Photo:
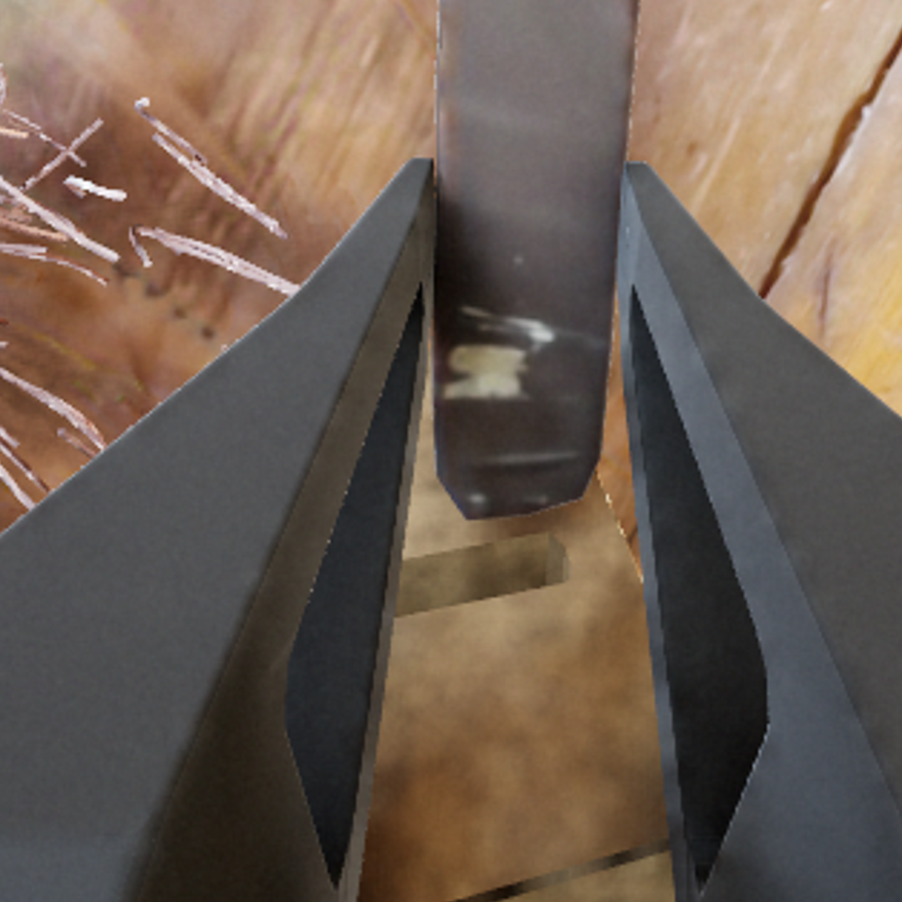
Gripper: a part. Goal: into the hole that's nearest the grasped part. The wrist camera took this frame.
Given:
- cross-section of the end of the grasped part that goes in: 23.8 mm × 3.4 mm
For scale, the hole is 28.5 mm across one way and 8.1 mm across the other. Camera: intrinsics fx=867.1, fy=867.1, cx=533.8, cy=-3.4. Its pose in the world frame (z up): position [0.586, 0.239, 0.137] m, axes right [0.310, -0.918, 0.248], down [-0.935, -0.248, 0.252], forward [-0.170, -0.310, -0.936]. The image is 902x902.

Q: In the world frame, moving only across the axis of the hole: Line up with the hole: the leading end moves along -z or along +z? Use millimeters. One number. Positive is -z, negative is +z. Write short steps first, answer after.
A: Move right ≈ -6.4 mm, along [0.27, -0.93, 0.23]
Move to the far side ≈ -7.2 mm, along [0.06, -0.22, -0.97]
z: -6.4 × 0.23 + -7.2 × -0.97 = 5.5 mm
So: -5.5
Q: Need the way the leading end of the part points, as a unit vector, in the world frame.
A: [-0.96, -0.28, 0.00]
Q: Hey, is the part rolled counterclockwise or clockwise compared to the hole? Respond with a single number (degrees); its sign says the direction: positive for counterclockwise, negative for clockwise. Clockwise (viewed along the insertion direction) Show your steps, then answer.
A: Across its leading end, its midline runs from (459, 517) to (566, 505)
Matched to the hole, that would run from (459, 521) to (565, 502)
So it's rolled about 5° clockwise
So: -5
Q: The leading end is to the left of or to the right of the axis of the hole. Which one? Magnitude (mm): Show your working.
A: Leading end at (513, 511), hole at (463, 574)
Gap along the axis ≈ 3.0 mm
Pushed straight in, it lands at (512, 528)
Its miss has a component of 47.5 px right
Scale that way ≈ 7.4 px/mm
Offset = 47.5 / 7.4 = 6.4 mm
So: Right, 6.4 mm
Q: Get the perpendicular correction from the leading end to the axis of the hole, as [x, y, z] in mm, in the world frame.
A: [-2.2, 7.6, 5.6]
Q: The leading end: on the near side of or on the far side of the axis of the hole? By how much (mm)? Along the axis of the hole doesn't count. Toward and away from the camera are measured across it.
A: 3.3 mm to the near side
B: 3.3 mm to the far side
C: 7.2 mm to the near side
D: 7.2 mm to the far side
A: D
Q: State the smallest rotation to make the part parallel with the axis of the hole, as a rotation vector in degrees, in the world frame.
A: [0, 0, 0]
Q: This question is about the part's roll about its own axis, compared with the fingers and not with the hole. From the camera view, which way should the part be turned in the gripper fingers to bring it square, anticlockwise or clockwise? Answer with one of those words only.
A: clockwise
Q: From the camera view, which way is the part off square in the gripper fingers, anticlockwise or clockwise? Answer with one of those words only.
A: anticlockwise
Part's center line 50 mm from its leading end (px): (527, 181)
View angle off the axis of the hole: 42°
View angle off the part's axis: 45°
